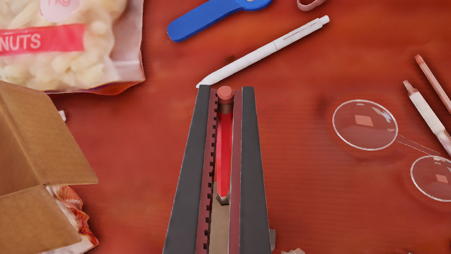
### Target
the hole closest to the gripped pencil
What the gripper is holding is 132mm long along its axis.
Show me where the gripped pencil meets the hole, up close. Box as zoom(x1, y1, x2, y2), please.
zoom(190, 154, 290, 254)
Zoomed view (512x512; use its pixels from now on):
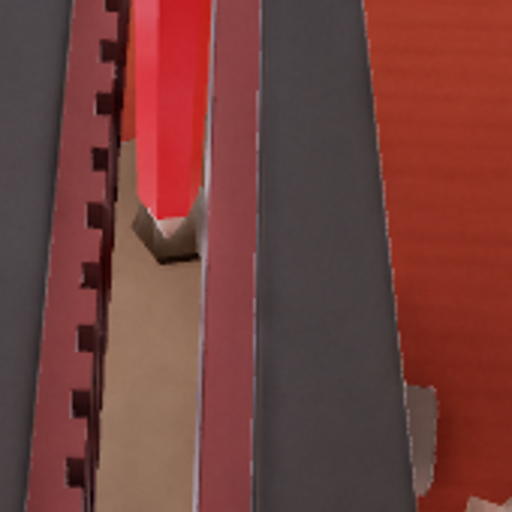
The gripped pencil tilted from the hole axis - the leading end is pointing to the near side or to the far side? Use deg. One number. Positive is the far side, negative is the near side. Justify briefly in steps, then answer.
If it were straight, the gripped pencil would be seen about 16° from end-on
It's seen about 19° from end-on
Its tail end leans 19 - 16 = 3° to the far side, so its leading end points to the near side
=> -3
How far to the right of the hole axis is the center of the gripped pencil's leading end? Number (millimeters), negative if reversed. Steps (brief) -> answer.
Leading end at (168, 238), hole at (178, 221)
Gap along the axis ≈ 4.6 mm
Pushed straight in, it lands at (168, 247)
Its miss has a component of 10.9 px left
Scale that way ≈ 7.24 px/mm
Offset = 10.9 / 7.24 = 1.5 mm
=> -1.5
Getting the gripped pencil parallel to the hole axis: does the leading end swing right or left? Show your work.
Leading end at (168, 238)
50 mm back along its center line: (171, 94)
If it were straight, that would be at (159, 115)
The difference has a component of 12.5 px right
At about 8.86 px/mm, that's 12.5 / 8.86 = 1.4 mm
Its tail end leans asin(1.4 / 50) = 2° that way, so its leading end points left
=> right
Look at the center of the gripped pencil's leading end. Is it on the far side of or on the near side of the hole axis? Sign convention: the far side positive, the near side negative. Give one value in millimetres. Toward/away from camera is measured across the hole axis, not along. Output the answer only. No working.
-3.6
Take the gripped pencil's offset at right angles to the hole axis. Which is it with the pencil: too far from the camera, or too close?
Too close to the camera, 3.6 mm.
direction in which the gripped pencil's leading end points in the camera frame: [-0.01, 0.49, 0.87]
